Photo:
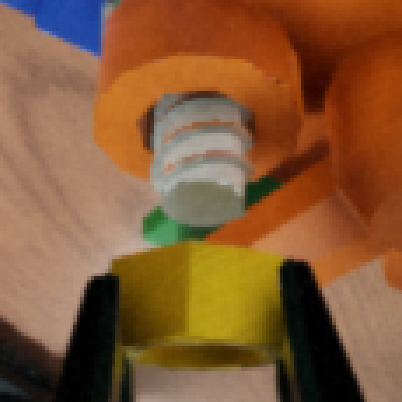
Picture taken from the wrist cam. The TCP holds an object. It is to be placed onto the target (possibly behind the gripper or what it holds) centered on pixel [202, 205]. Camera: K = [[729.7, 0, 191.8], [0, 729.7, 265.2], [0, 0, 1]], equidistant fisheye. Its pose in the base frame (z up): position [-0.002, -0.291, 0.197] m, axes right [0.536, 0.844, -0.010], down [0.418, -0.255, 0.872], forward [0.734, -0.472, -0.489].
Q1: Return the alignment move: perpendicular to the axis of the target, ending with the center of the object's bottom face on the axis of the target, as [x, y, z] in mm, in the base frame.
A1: [-0.1, 0.2, 0.0]
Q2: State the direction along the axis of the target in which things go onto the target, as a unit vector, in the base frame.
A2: [0.00, 0.00, -1.00]
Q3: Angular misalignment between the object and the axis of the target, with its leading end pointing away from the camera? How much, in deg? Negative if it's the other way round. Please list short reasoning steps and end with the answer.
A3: Leading end at (201, 269)
10 mm back along its center line: (200, 323)
If it were straight, that would be at (201, 320)
The difference has a component of 4.9 px farther from the camera
At about 2.4 px/mm, that's 4.9 / 2.4 = 2.0 mm
Its rear end leans asin(2.0 / 10) = 12° that way, so its leading end points closer to the camera
=> -12
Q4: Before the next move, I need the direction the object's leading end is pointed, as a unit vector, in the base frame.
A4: [-0.17, 0.11, -0.98]
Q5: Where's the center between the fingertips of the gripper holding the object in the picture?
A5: (198, 280)
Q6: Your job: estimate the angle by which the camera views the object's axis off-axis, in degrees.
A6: 73 deg
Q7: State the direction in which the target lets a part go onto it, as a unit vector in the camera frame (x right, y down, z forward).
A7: [0.01, -0.87, 0.49]
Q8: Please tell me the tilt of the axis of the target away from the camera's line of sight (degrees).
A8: 56 deg
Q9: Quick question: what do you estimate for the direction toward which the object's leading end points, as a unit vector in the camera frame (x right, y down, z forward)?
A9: [0.01, -0.95, 0.30]
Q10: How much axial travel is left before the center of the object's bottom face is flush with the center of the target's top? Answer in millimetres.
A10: 13.8 mm
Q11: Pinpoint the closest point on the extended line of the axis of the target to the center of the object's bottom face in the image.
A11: (201, 269)
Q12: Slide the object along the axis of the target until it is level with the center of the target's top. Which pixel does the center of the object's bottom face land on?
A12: (201, 205)
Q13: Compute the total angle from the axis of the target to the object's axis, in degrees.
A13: 12 deg
